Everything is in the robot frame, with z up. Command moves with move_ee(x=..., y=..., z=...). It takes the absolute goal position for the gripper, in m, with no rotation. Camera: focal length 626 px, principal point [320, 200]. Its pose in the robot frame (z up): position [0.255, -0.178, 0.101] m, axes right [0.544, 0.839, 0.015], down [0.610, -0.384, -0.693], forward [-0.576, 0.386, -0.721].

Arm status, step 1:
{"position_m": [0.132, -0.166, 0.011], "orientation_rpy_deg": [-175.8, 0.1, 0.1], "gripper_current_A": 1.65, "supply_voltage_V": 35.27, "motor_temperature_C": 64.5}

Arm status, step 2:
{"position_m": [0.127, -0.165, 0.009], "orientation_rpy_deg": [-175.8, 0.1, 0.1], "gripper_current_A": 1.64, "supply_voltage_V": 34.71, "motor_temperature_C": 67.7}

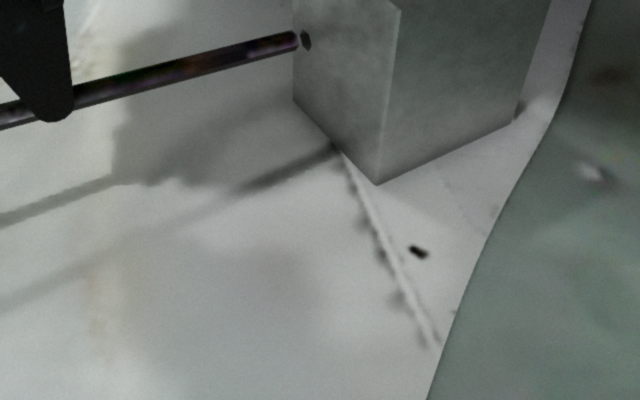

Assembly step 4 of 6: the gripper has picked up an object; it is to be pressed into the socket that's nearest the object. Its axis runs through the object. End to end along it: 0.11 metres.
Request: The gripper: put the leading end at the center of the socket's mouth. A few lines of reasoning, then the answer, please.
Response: Now at [0.127, -0.165, 0.009]
Move by [0.000, 0.004, -0.002]
x: 0.127 + 0.000 = 0.127
y: -0.165 + 0.004 = -0.161
z: 0.009 - 0.002 = 0.007
=> move_ee(x=0.127, y=-0.161, z=0.007)
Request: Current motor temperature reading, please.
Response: 67.7 C
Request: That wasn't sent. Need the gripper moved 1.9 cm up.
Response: move_ee(x=0.127, y=-0.165, z=0.028)
